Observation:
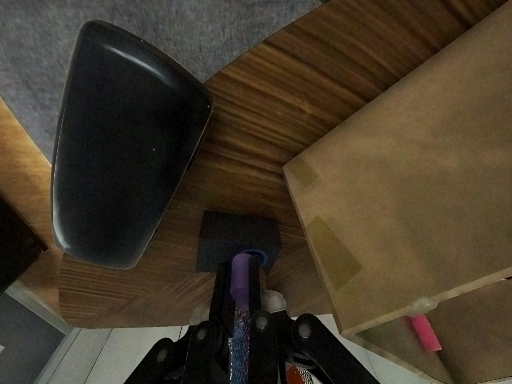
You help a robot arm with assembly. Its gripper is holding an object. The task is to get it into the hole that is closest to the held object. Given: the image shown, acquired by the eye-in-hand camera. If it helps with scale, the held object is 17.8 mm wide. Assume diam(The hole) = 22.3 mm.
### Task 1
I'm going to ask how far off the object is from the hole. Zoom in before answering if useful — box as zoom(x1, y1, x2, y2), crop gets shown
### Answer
zoom(200, 210, 310, 320)
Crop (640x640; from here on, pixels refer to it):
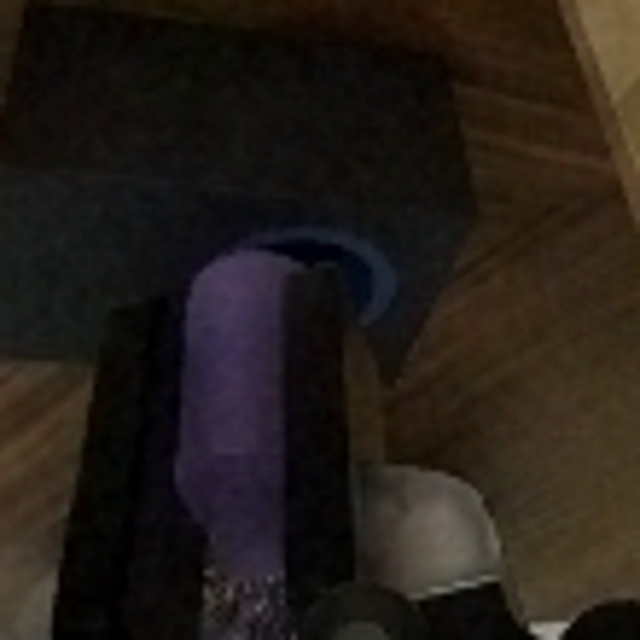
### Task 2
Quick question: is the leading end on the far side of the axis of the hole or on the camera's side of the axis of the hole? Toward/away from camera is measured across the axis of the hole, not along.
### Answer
camera's side
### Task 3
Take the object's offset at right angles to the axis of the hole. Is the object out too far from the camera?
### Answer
No
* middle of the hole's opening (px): [297, 290]
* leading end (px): [255, 292]
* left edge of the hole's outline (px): [217, 295]
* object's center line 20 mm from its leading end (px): [254, 442]
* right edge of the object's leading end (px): [321, 290]
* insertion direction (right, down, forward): [-0.07, -0.58, 0.81]
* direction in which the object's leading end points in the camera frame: [-0.04, -0.54, 0.84]
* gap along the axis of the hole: 9 mm
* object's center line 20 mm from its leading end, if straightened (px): [258, 446]
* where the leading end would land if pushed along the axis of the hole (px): [254, 236]
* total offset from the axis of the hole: 14 mm
